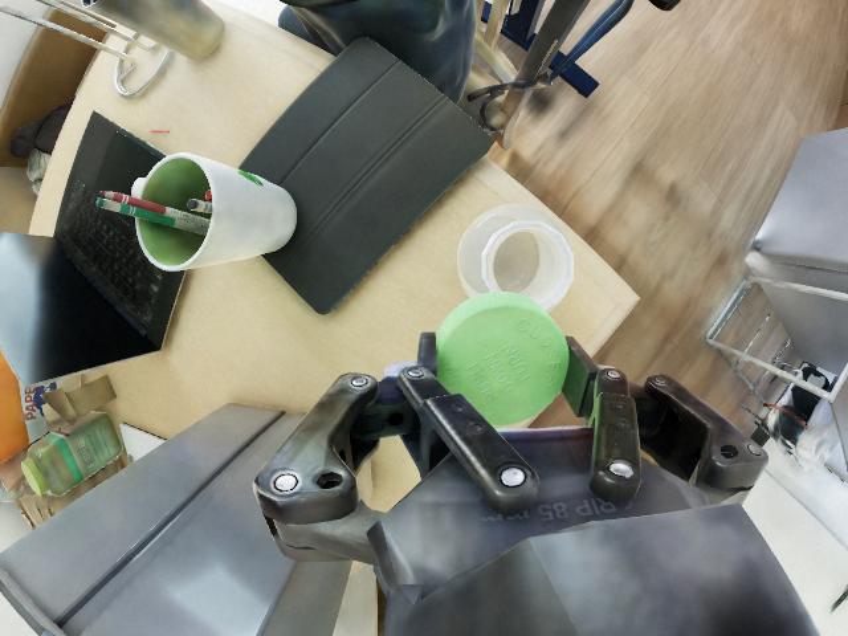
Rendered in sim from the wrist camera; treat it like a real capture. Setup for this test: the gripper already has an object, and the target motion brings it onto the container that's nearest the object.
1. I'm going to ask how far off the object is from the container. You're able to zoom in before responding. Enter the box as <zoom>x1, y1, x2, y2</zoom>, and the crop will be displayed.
<zoom>330, 160, 650, 480</zoom>
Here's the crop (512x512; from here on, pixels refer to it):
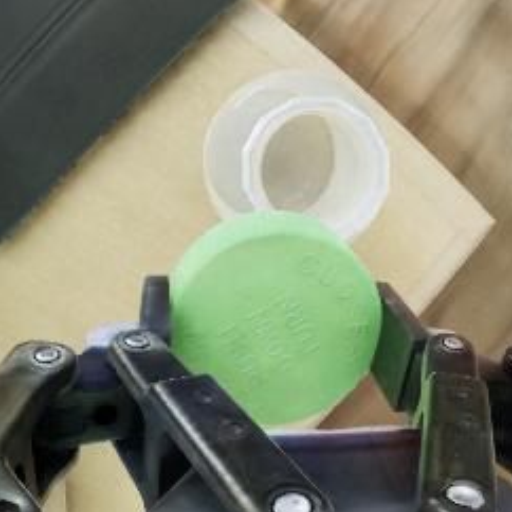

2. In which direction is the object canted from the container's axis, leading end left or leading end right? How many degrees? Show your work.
Leading end at (266, 307)
10 mm back along its center line: (272, 323)
If it were straight, that would be at (270, 318)
The difference has a component of 2.2 px right
At about 3.59 px/mm, that's 2.2 / 3.59 = 0.6 mm
Its rear end leans asin(0.6 / 10) = 3° that way, so its leading end points left
Final answer: left, 3 deg

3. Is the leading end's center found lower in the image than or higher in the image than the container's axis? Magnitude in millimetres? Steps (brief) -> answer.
Leading end at (266, 307), container at (319, 171)
Gap along the axis ≈ 37.9 mm
Pushed straight on, it lands at (255, 276)
Its miss has a component of 106.4 px down in the image
Scale that way ≈ 2.85 px/mm
Offset = 106.4 / 2.85 = 37.3 mm
Final answer: lower, 37.3 mm

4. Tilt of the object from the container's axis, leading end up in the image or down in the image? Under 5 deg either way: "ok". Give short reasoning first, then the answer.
Leading end at (266, 307)
10 mm back along its center line: (272, 323)
If it were straight, that would be at (270, 318)
The difference has a component of 5.5 px down in the image
At about 3.47 px/mm, that's 5.5 / 3.47 = 1.6 mm
Its rear end leans asin(1.6 / 10) = 9° that way, so its leading end points up in the image
Final answer: up

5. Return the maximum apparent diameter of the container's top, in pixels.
153 px

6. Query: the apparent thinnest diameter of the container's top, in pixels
144 px

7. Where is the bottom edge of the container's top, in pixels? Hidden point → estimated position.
(315, 247)

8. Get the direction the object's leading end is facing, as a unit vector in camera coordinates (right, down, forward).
[0.03, -0.35, 0.93]

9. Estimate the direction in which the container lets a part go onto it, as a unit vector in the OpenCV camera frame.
[0.09, -0.20, 0.98]

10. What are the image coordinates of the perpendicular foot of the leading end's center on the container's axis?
(345, 180)
